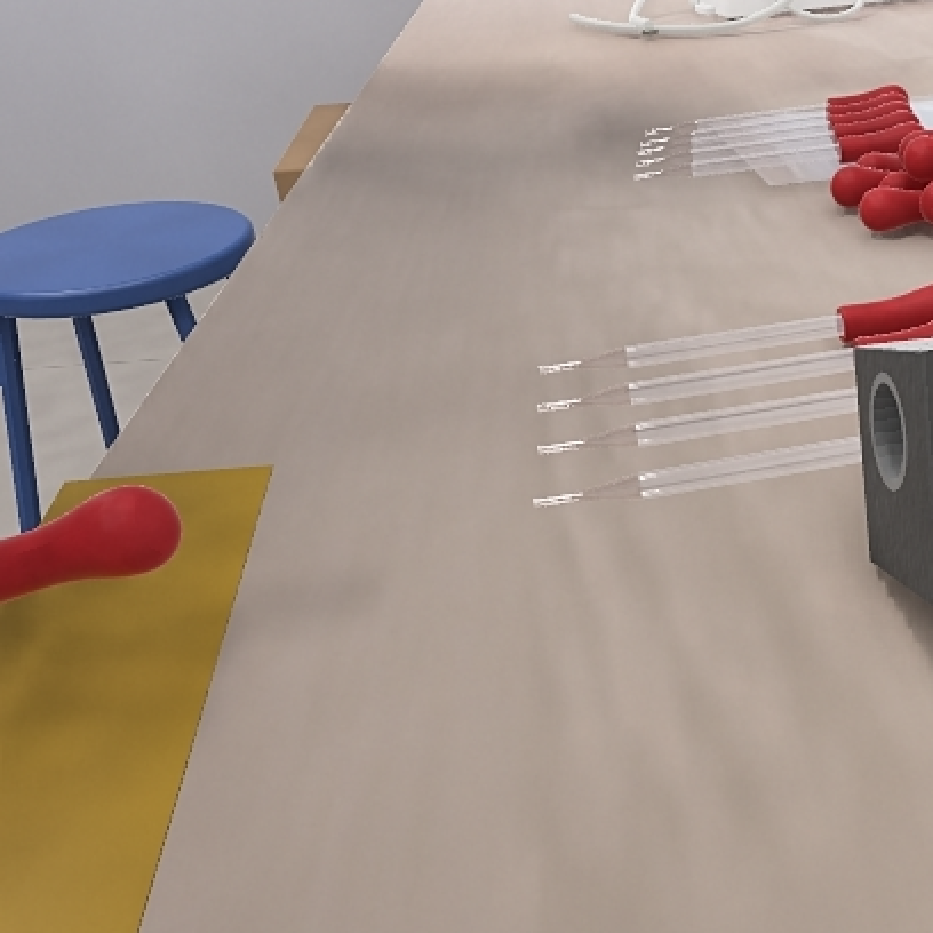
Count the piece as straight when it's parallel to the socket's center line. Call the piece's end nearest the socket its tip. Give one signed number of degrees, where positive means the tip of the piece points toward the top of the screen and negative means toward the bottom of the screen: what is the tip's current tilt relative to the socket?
10
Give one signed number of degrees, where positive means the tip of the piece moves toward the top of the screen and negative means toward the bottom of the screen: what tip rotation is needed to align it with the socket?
-10
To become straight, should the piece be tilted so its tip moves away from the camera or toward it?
It should be tilted so its tip moves away from the camera.
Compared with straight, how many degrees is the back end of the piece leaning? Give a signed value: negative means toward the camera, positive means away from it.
+20°
